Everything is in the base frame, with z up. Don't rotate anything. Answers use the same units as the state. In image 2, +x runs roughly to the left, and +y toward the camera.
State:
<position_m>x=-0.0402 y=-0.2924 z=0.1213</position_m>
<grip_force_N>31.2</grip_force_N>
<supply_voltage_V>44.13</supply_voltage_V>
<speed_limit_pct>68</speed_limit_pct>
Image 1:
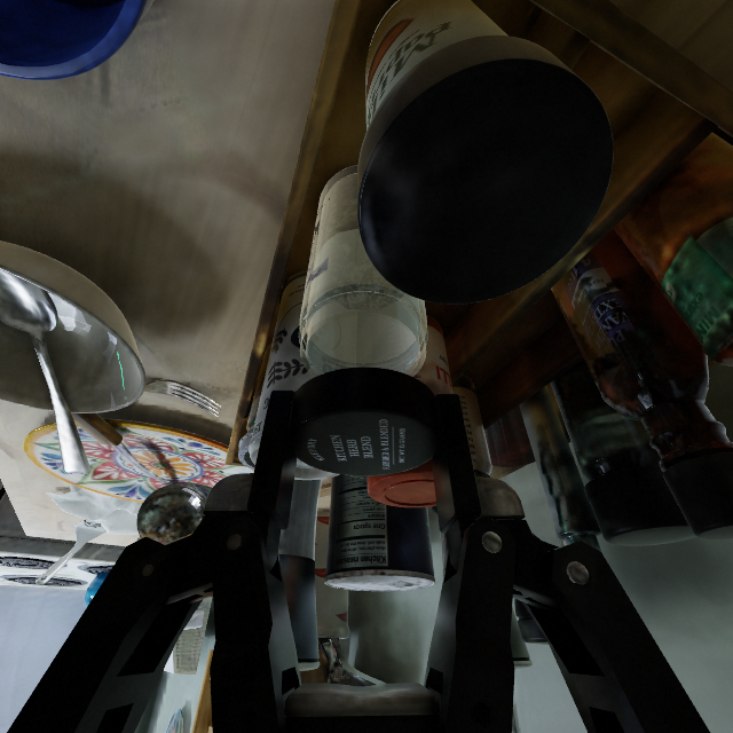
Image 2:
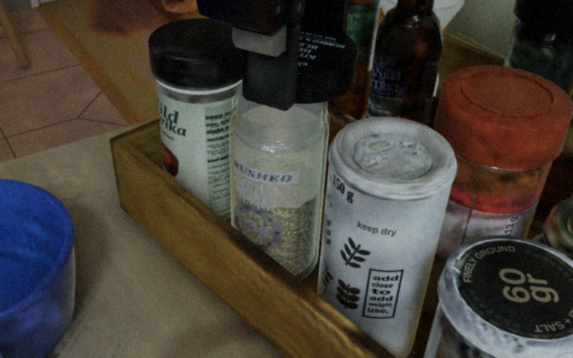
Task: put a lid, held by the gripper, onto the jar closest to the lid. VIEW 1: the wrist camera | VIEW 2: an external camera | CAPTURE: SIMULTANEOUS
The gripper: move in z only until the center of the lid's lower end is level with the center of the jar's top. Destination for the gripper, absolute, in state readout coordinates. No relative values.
x=-0.0402 y=-0.2924 z=0.1051
